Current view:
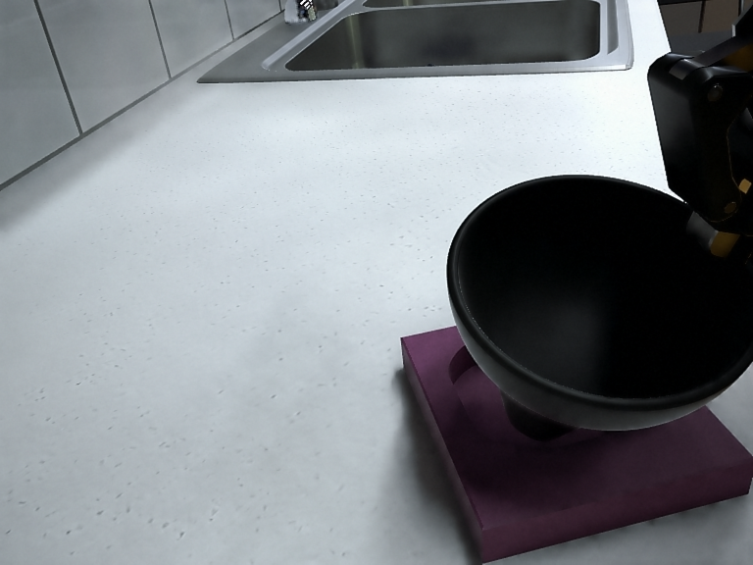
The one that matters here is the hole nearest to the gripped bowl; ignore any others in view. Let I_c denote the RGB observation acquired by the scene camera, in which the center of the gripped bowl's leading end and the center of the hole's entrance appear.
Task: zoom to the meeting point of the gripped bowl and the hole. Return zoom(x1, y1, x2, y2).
zoom(323, 110, 753, 540)
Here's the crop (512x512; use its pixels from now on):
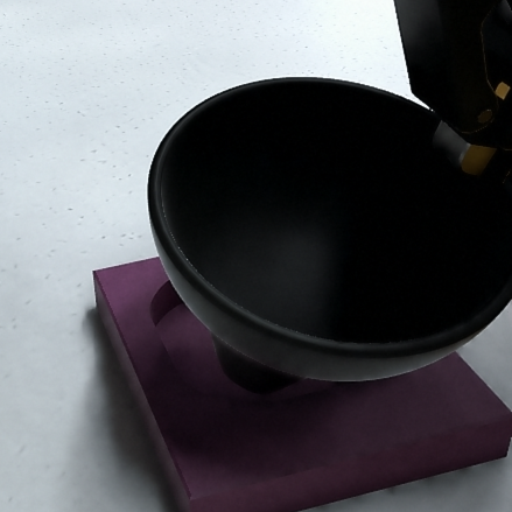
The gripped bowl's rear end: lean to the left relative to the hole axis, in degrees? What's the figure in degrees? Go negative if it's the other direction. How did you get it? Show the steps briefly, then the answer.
Lower end at (295, 303)
50 mm back along its center line: (324, 219)
If it were straight, that would be at (301, 192)
The difference has a component of 22.8 px to the right
At about 2.99 px/mm, that's 22.8 / 2.99 = 7.6 mm
Its rear end leans asin(7.6 / 50) = 9° that way, so its lower end points to the left
Answer: -9
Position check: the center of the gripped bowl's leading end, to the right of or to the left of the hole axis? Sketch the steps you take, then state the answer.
Lower end at (295, 303), hole at (263, 320)
Gap along the axis ≈ 12.0 mm
Pushed straight in, it lands at (294, 326)
Its miss has a component of 31.2 px to the right
Scale that way ≈ 2.61 px/mm
Offset = 31.2 / 2.61 = 12.0 mm
Answer: right
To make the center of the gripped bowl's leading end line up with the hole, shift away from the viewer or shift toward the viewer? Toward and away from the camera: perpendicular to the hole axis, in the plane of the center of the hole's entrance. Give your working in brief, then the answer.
Lower end at (295, 303), hole at (263, 320)
Gap along the axis ≈ 12.0 mm
Pushed straight in, it lands at (294, 326)
Its miss has a component of 3.7 px toward the viewer
Scale that way ≈ 1.64 px/mm
Offset = 3.7 / 1.64 = 2.3 mm
Answer: away
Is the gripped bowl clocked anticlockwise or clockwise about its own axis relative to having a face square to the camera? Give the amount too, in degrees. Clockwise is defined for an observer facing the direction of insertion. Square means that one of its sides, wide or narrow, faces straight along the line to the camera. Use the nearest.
34° anticlockwise
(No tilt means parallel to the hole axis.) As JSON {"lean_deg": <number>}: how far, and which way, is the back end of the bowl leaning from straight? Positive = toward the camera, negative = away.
{"lean_deg": 15}
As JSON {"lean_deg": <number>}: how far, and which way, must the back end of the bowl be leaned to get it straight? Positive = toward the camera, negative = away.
{"lean_deg": -15}
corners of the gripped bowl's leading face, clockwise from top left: (179, 241), (351, 219), (427, 372), (230, 402)
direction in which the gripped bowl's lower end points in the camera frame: [0.01, 0.66, 0.75]
